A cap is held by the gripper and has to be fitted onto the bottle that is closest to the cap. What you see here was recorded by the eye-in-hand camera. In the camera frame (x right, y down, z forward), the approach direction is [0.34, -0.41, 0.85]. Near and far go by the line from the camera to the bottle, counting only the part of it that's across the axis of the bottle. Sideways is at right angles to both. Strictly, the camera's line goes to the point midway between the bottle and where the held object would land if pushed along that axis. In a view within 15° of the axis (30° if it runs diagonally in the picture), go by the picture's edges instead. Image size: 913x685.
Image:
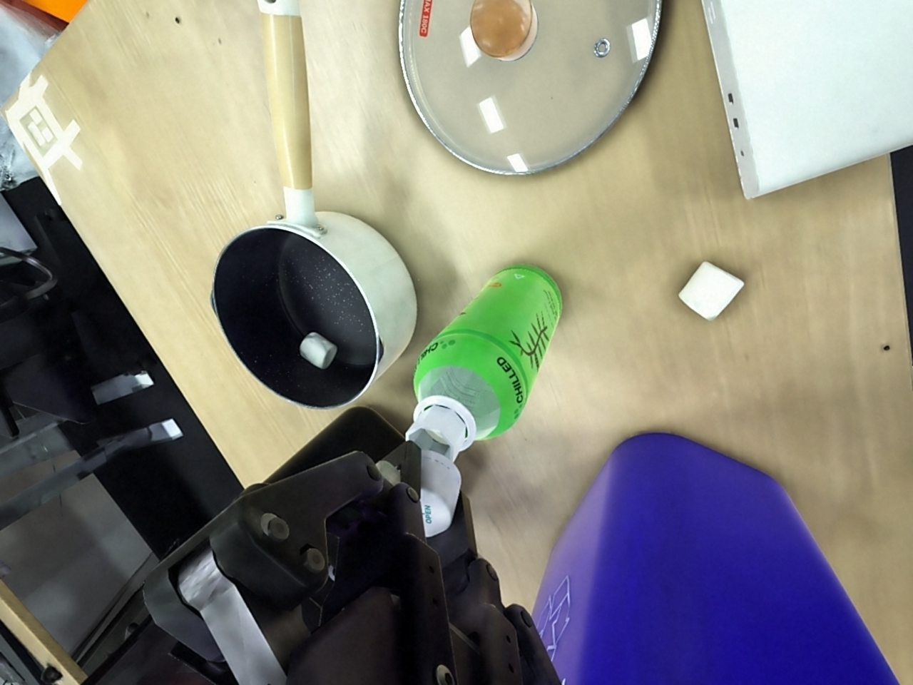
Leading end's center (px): (428, 475)
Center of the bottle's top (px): (429, 448)
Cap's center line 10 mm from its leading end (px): (422, 492)
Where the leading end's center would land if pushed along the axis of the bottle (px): (435, 463)
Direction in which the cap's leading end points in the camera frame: [0.19, -0.47, 0.86]
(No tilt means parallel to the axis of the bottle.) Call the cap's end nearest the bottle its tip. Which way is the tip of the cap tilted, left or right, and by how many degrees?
Left, 9.1 degrees
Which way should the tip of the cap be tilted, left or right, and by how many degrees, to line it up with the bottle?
Right, 9.1 degrees
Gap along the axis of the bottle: 8 mm
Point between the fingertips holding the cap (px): (422, 482)
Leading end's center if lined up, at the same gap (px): (421, 459)
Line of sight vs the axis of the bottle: 45.1 degrees
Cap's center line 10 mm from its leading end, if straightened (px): (418, 490)
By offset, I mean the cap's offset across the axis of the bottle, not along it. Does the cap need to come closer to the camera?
Yes.
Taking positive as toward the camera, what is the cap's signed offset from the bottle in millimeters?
-6 mm
